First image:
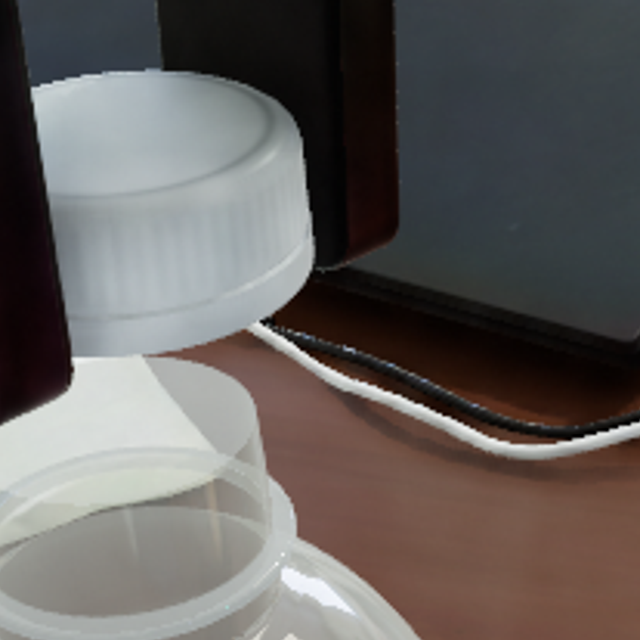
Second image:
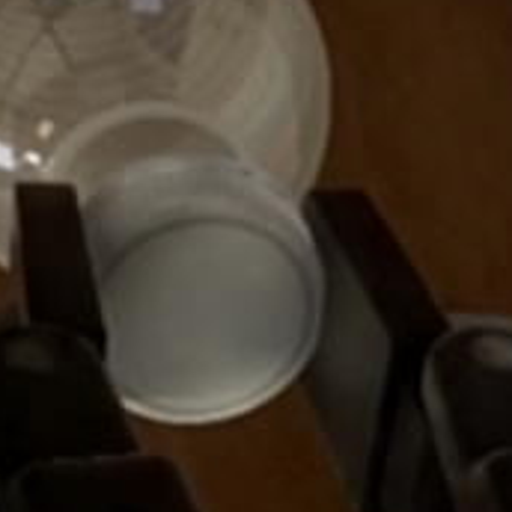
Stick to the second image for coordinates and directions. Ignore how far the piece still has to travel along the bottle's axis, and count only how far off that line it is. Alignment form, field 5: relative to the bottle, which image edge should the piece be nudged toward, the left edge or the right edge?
Left edge
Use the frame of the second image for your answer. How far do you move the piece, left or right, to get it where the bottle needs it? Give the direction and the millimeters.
2 mm left
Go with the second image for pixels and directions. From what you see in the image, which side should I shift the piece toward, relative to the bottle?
The left
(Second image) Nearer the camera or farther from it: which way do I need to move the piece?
Farther from it.
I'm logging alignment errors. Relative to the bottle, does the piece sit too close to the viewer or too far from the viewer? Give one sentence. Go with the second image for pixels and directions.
It sits too close to the viewer.
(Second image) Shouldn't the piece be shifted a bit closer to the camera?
No
